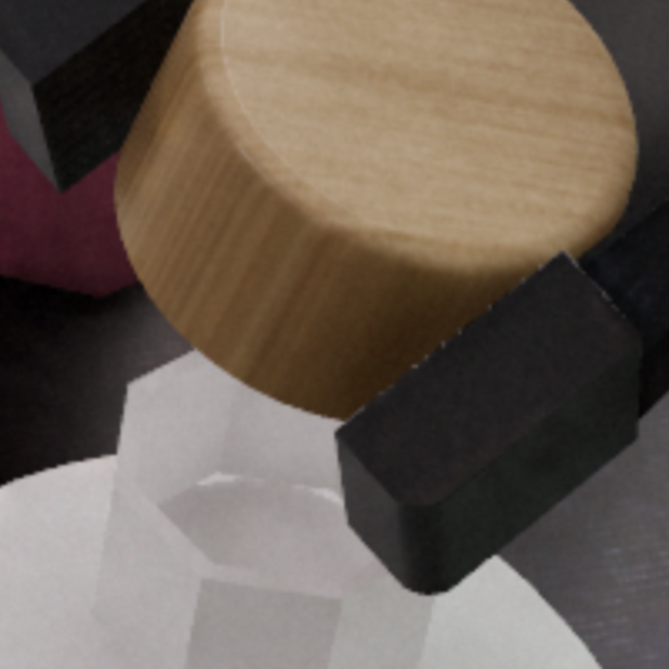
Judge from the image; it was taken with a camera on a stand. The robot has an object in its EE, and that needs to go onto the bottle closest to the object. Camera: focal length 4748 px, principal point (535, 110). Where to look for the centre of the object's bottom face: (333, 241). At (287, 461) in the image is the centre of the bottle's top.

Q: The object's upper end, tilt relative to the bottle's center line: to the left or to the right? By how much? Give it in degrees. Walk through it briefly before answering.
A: Bottom at (333, 241)
10 mm back along its center line: (387, 145)
If it were straight, that would be at (356, 131)
The difference has a component of 32.7 px to the right
At about 15.88 px/mm, that's 32.7 / 15.88 = 2.1 mm
Its upper end leans asin(2.1 / 10) = 12° that way, so its bottom points to the left
Final answer: right, 12°
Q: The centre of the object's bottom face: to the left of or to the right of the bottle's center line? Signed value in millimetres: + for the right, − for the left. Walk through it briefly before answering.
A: Bottom at (333, 241), bottle at (287, 461)
Gap along the axis ≈ 21.2 mm
Pushed straight on, it lands at (289, 458)
Its miss has a component of 1.5 px to the right
Scale that way ≈ 14.83 px/mm
Offset = 1.5 / 14.83 = 0.1 mm
Final answer: 0.1
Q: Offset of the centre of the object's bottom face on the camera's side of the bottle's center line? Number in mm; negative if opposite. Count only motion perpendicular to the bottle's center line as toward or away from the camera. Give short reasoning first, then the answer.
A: Bottom at (333, 241), bottle at (287, 461)
Gap along the axis ≈ 21.2 mm
Pushed straight on, it lands at (289, 458)
Its miss has a component of 2.8 px further from the camera
Scale that way ≈ 11.02 px/mm
Offset = 2.8 / 11.02 = 0.3 mm
Final answer: -0.3
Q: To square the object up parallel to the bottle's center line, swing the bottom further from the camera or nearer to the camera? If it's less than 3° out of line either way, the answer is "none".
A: none
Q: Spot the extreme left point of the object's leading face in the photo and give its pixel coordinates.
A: (116, 164)
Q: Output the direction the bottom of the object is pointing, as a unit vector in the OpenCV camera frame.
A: [-0.36, 0.63, 0.69]
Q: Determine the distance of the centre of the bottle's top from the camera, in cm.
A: 32.2 cm
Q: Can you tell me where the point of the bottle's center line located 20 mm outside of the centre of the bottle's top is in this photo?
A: (329, 256)
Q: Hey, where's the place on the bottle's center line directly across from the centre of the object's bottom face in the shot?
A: (331, 243)
